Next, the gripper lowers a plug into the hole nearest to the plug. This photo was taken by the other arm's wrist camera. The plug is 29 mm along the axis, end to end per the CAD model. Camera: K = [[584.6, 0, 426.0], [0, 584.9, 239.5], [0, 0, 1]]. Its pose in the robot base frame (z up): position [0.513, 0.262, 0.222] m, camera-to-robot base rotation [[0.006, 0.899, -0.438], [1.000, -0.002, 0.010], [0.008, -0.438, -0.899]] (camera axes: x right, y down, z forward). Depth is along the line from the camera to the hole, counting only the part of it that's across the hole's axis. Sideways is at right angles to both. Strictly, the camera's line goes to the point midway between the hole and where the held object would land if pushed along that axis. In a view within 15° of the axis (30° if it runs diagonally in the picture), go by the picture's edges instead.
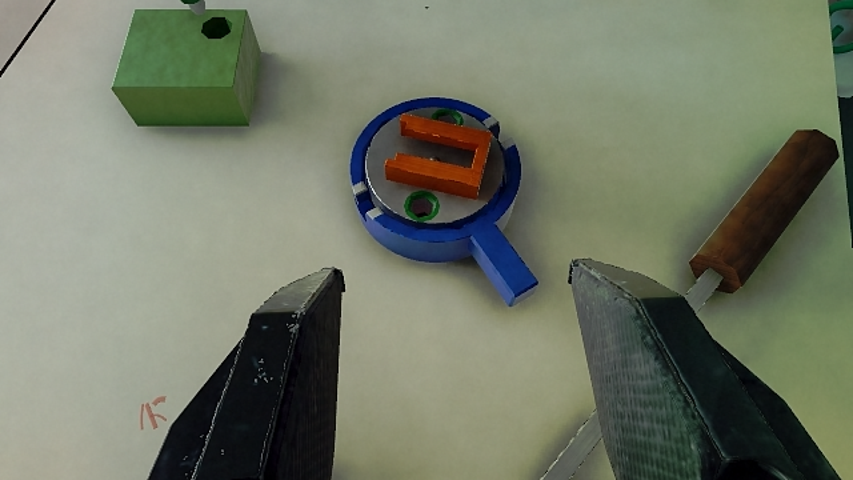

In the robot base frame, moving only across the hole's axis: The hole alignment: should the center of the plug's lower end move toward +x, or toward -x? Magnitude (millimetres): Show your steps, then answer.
Move to the right ≈ 3.8 mm, along [-0.42, 0.91, 0.00]
Move further from the camera ≈ 0.6 mm, along [-0.91, -0.42, 0.00]
x: 3.8 × -0.42 + 0.6 × -0.91 = -2.1 mm
Answer: 2.1 mm -x

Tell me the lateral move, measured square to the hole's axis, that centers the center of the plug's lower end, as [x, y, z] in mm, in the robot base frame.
[-2.1, 3.2, 0.0]

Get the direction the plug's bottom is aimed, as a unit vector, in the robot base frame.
[-0.03, 0.04, -1.00]

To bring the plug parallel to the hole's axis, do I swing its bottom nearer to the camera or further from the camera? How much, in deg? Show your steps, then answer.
If it were straight, the plug would be seen about 50° from end-on
It's seen about 50° from end-on
Its top leans 50 - 50 = 0°
Answer: 0°

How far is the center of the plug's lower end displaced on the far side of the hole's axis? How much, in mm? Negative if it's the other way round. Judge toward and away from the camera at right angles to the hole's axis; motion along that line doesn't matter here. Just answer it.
-0.6

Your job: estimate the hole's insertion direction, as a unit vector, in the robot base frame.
[0.00, 0.00, -1.00]

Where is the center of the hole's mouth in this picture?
(216, 27)

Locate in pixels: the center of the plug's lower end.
(200, 11)

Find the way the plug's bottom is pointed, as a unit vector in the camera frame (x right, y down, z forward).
[0.03, 0.41, 0.91]

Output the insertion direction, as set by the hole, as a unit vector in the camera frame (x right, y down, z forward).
[-0.01, 0.44, 0.90]

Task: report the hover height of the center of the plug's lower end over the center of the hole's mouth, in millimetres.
11.3

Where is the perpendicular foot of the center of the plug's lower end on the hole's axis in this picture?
(208, 7)

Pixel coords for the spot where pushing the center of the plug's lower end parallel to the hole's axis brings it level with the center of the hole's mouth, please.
(208, 31)

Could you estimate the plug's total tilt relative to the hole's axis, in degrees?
3
